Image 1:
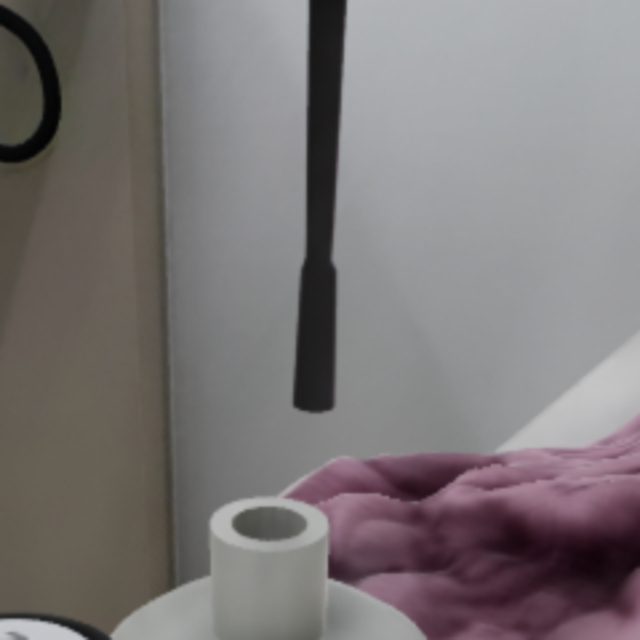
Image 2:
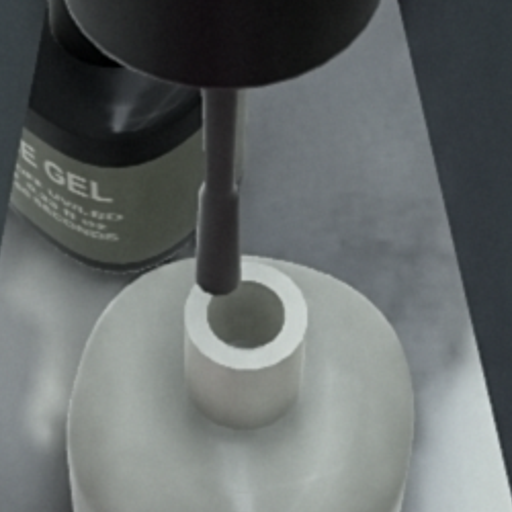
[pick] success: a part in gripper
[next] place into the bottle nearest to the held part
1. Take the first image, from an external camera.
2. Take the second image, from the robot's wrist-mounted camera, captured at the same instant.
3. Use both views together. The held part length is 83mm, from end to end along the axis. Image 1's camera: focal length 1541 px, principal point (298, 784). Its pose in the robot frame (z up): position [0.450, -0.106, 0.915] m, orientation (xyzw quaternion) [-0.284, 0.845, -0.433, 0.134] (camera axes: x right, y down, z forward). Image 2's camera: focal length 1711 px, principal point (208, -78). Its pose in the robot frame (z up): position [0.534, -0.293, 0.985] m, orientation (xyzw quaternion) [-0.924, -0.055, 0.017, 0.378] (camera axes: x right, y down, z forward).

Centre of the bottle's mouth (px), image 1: (269, 523)
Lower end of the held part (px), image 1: (314, 403)
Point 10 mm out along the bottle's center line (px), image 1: (270, 422)
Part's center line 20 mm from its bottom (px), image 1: (321, 172)
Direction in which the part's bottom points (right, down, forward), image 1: [-0.03, 0.81, 0.59]
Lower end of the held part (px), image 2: (218, 275)
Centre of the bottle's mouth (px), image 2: (246, 314)
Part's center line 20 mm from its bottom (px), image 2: (220, 130)
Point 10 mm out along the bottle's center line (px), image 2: (248, 252)
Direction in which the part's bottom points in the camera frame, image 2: [0.00, 0.70, 0.71]
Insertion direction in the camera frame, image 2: [-0.01, 0.70, 0.71]
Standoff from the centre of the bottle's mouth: 11.2 mm
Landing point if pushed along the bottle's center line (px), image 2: (216, 345)
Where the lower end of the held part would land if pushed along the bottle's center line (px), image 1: (311, 517)

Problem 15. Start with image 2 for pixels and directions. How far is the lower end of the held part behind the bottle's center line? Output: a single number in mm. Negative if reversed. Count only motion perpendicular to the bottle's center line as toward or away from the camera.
-3.3

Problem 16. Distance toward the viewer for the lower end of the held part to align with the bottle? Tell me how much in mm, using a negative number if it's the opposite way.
-3.3

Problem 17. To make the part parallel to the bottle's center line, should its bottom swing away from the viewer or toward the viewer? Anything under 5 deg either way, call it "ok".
ok

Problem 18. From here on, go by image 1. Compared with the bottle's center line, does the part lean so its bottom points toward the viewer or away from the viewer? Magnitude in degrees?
0 deg

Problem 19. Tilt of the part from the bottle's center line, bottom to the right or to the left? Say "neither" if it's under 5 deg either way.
neither
